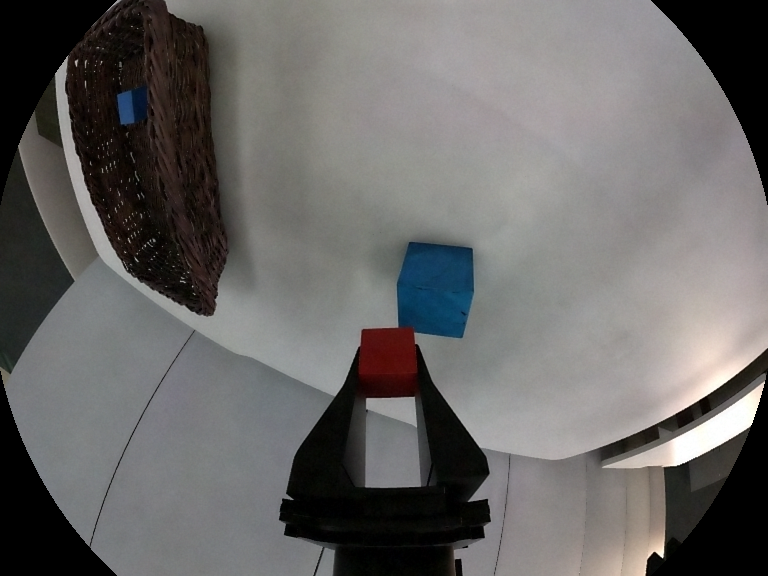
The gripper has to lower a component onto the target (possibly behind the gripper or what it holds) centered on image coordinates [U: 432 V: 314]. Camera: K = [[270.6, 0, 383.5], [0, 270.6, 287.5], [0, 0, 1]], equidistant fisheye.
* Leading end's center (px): (388,343)
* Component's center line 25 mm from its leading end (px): (389,381)
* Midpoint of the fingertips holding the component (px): (391,352)
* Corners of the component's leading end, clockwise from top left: (361,328), (413,326), (412,355), (367,357)
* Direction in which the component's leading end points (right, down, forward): [0.00, -0.68, 0.73]
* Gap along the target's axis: 36 mm
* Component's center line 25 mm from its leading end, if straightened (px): (378,380)
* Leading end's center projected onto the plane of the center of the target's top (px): (400,299)
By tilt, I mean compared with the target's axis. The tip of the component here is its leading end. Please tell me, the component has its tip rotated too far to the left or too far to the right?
Too far to the left.
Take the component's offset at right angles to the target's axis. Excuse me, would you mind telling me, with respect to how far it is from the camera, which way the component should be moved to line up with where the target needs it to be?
Farther from the camera
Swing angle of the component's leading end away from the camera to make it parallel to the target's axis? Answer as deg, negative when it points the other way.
-2.1
